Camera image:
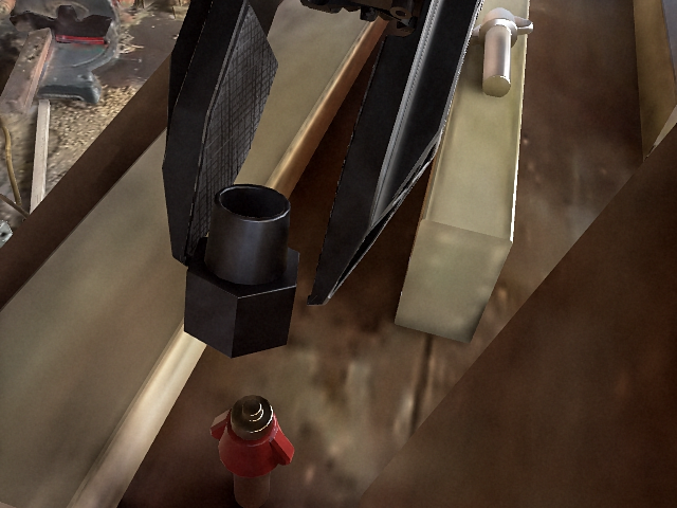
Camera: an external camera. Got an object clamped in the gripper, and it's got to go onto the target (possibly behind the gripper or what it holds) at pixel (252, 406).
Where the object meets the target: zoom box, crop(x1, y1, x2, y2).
crop(60, 140, 380, 460)
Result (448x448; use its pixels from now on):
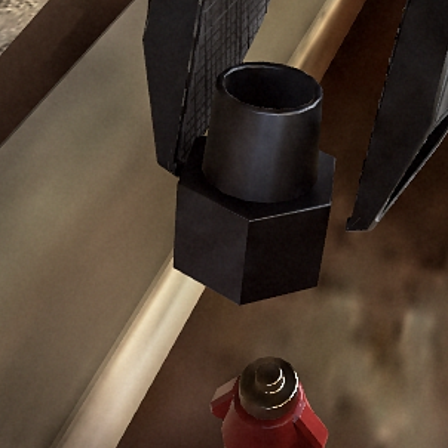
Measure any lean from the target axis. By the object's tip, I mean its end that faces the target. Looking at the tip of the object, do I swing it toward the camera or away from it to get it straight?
Away
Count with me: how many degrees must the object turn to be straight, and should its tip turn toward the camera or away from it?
13 degrees, away from the camera.
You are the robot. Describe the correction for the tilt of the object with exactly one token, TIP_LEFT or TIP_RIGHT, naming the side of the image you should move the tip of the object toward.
TIP_RIGHT
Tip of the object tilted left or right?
Left
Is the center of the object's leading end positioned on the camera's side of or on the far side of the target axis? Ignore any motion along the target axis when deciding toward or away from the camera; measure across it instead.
far side
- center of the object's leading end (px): [251, 252]
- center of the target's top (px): [268, 372]
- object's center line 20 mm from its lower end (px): [263, 145]
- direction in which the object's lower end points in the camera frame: [-0.18, 0.83, 0.53]
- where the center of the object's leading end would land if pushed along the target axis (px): [253, 359]
